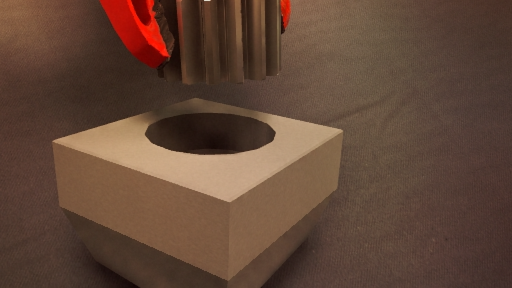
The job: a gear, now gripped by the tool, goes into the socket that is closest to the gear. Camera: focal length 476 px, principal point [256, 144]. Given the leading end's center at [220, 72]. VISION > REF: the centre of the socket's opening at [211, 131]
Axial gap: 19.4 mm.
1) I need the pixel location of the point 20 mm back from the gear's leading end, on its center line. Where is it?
[217, 12]
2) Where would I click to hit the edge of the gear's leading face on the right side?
[281, 70]
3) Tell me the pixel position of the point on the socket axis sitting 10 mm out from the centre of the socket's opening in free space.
[211, 103]
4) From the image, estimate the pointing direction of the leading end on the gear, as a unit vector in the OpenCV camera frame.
[0.03, 0.94, 0.33]
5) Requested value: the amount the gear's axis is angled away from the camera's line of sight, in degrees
79.5 degrees
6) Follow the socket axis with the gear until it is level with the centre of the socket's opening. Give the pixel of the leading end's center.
[219, 125]
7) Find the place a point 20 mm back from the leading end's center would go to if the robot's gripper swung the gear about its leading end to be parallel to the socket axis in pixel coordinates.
[220, 12]
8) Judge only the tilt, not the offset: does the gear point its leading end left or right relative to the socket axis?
right
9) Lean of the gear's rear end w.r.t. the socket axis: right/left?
left
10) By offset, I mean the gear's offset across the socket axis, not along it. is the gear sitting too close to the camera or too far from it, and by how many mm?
too far from the camera, 6 mm
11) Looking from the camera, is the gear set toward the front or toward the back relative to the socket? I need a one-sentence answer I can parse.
It is set toward the back.
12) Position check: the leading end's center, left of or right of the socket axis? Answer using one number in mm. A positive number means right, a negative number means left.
3
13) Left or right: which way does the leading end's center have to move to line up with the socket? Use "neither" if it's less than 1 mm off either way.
left
